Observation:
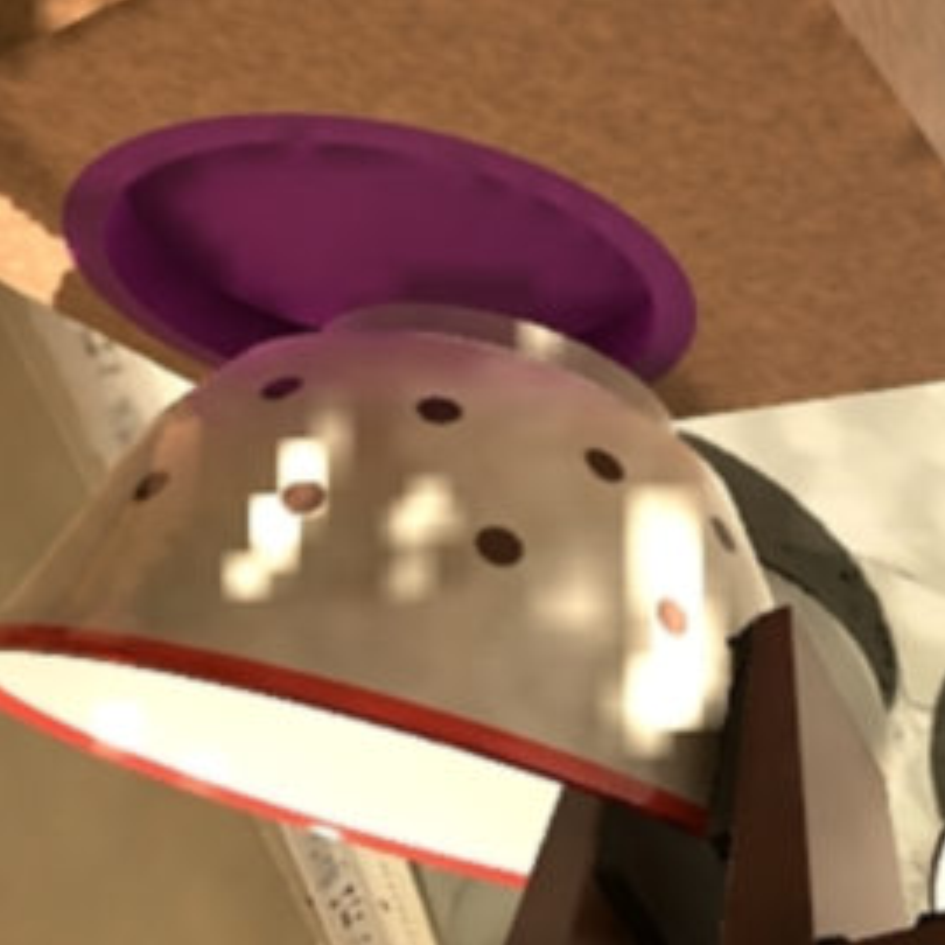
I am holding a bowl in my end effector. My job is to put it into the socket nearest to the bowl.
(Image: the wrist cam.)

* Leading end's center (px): (493, 400)
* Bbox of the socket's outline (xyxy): [103, 142, 655, 409]
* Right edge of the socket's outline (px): (650, 342)
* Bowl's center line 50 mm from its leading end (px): (397, 730)
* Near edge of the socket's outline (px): (389, 149)
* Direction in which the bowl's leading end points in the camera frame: [0.26, -0.89, 0.37]
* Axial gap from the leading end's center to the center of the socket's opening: 6.3 mm
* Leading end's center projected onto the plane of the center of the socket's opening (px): (498, 361)
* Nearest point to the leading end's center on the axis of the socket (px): (372, 339)
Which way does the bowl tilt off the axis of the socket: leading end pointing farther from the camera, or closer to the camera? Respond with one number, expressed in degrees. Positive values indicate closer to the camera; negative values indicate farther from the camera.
-1
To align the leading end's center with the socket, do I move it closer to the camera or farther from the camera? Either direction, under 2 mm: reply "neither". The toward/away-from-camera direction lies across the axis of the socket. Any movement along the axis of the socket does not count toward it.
Closer
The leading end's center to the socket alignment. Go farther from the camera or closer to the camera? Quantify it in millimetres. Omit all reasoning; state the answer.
Closer, 14.4 mm
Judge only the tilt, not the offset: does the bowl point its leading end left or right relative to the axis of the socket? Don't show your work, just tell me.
Right
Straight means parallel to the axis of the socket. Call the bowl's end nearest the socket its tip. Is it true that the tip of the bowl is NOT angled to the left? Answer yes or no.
yes
